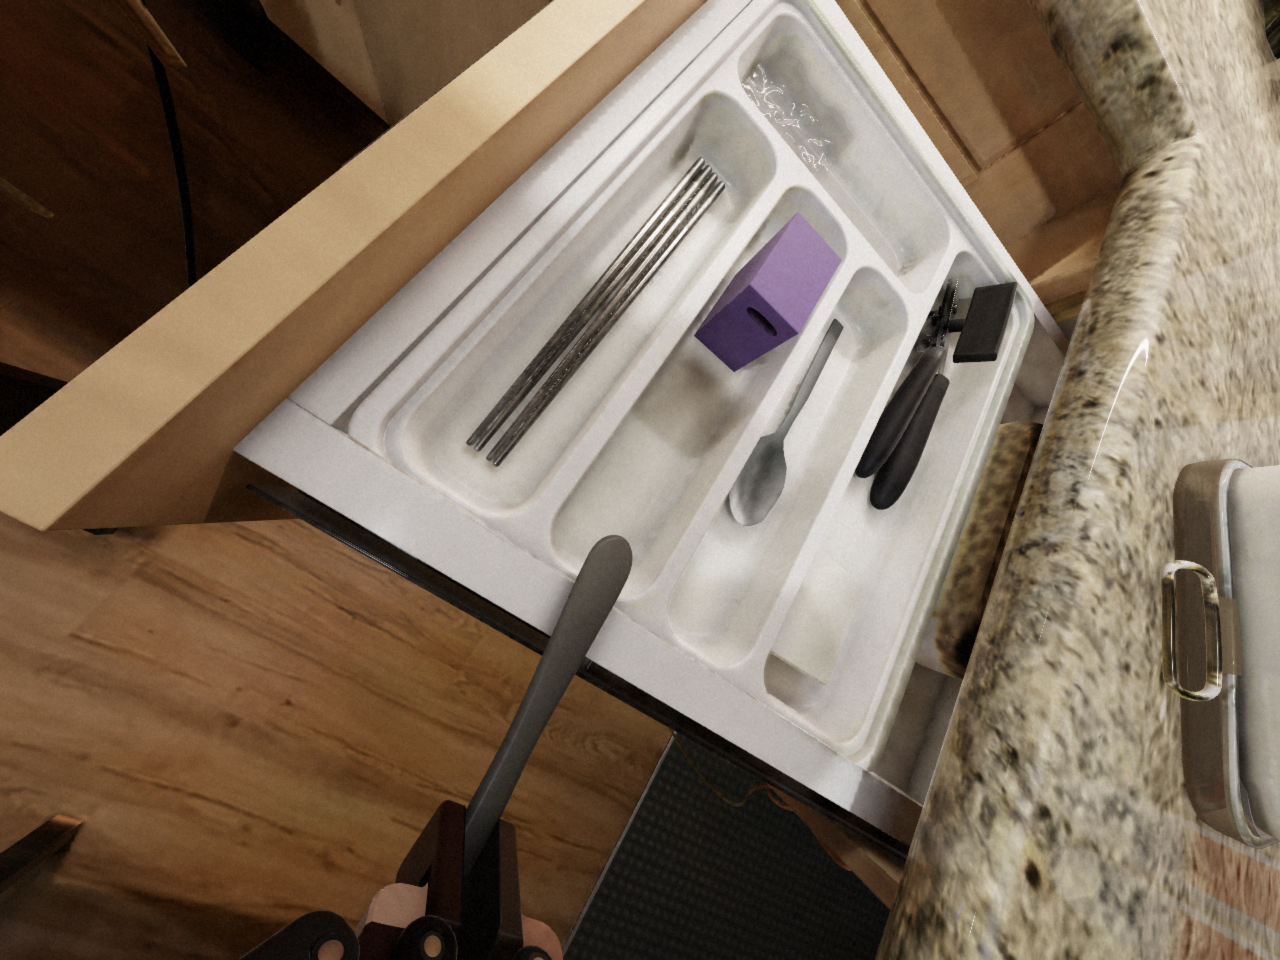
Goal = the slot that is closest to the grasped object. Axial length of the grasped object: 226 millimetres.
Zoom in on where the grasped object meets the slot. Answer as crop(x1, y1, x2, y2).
crop(400, 230, 920, 750)
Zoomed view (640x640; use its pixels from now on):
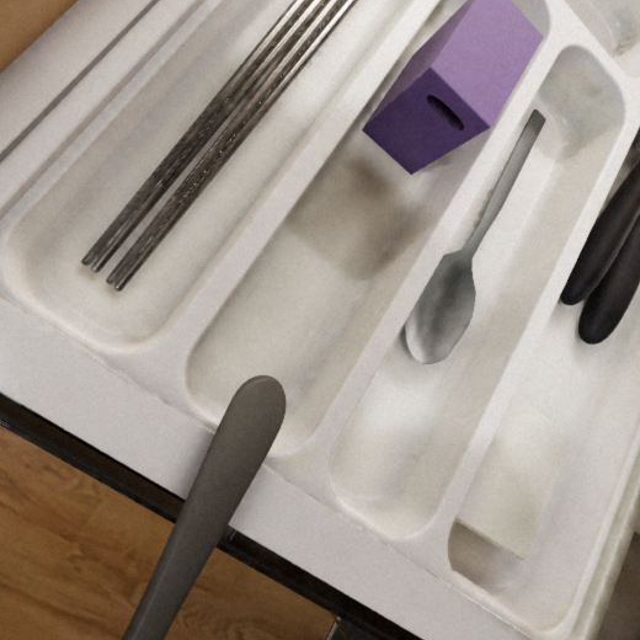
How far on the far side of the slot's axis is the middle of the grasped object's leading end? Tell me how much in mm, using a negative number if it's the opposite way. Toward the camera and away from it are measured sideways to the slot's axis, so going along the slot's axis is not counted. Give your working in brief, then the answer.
Leading end at (274, 378), slot at (445, 113)
Gap along the axis ≈ 130.6 mm
Pushed straight in, it lands at (438, 117)
Its miss has a component of 7.1 px farther from the camera
Scale that way ≈ 1.83 px/mm
Offset = 7.1 / 1.83 = 3.9 mm
So: 3.9
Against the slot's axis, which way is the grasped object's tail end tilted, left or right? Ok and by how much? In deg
5° right
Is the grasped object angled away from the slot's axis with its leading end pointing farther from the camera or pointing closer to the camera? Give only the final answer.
Farther
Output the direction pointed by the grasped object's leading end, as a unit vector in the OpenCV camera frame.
[0.42, -0.78, 0.46]
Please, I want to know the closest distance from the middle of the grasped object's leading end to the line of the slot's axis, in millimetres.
4.1
